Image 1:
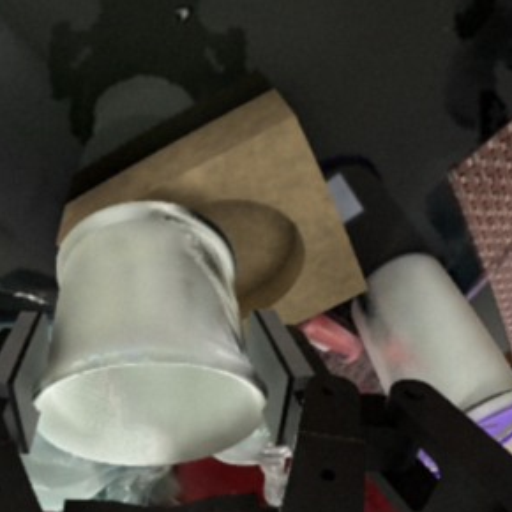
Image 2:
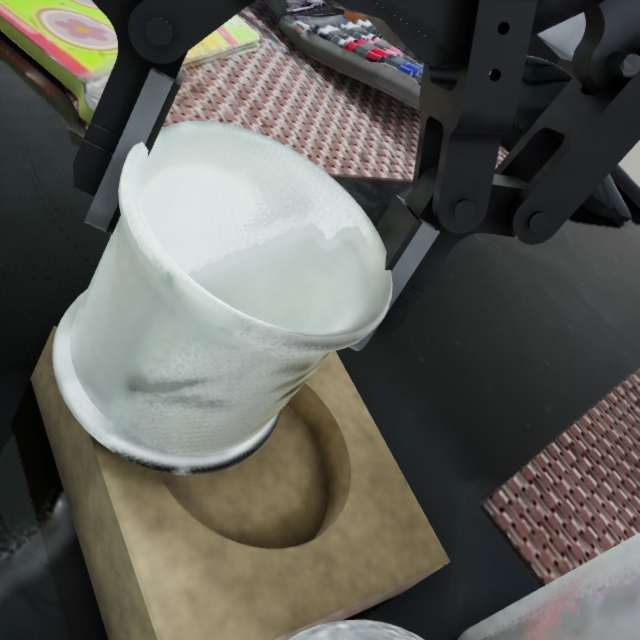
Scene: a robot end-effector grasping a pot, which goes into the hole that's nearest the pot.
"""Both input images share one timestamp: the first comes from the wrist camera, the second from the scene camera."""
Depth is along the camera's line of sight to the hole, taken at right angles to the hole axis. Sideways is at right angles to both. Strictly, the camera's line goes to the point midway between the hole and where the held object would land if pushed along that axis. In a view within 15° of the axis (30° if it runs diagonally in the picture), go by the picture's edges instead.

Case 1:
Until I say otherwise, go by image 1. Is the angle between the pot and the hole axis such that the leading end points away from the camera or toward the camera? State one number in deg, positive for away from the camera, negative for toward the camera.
-2
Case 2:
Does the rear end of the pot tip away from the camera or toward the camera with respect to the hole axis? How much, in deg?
away, 2 deg
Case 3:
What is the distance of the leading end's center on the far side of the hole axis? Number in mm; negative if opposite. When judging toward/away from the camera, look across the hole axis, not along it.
-10.6
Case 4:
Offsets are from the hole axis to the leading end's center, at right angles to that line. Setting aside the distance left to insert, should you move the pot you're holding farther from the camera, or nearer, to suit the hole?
Farther
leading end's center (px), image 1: (146, 270)
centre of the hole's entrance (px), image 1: (223, 269)
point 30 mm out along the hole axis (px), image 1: (236, 328)
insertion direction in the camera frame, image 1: [-0.09, -0.57, 0.81]
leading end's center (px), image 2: (173, 371)
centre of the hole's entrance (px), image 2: (255, 440)
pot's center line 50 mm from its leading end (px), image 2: (250, 254)
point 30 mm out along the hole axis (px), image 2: (306, 383)
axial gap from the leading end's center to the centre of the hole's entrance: 7.1 mm
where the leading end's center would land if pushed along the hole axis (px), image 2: (163, 386)
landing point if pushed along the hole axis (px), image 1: (146, 257)
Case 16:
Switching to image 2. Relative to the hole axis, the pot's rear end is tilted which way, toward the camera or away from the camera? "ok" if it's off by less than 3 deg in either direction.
ok
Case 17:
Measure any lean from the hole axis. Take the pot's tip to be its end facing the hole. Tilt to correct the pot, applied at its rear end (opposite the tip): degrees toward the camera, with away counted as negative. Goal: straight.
-2°
